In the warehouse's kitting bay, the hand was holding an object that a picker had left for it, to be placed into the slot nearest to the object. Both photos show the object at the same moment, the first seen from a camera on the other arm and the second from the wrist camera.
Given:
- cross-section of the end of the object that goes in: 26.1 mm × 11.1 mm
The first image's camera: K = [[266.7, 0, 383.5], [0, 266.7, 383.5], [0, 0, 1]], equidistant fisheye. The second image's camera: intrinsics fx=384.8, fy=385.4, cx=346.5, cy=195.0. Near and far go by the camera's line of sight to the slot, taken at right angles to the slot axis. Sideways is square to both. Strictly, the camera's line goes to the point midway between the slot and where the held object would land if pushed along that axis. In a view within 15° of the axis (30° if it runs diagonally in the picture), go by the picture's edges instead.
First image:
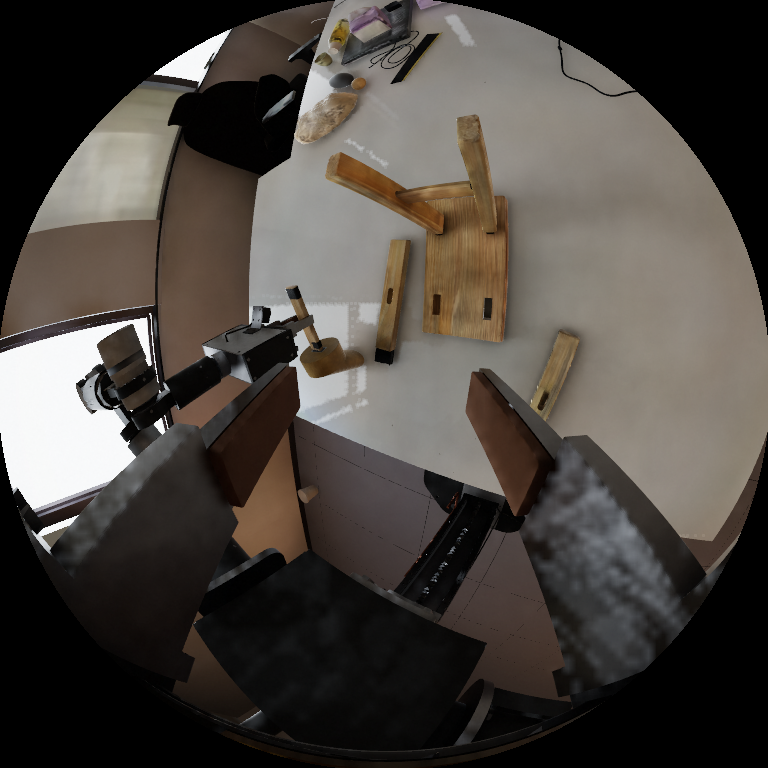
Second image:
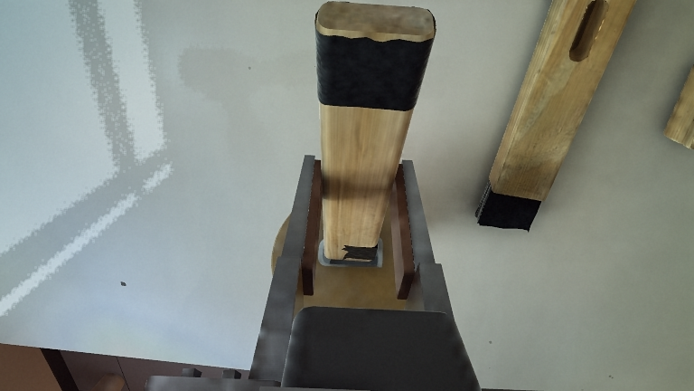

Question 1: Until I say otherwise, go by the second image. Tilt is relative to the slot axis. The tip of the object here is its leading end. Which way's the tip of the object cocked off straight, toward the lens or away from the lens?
Away

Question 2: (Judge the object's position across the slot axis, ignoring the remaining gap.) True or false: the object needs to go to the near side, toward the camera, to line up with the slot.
False

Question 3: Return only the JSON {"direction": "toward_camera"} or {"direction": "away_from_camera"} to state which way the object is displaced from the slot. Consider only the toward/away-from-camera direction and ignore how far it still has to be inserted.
{"direction": "toward_camera"}

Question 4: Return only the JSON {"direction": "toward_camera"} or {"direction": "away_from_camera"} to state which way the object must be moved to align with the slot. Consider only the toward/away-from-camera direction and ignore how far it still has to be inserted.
{"direction": "away_from_camera"}

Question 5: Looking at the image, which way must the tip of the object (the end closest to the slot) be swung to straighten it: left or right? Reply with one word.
right
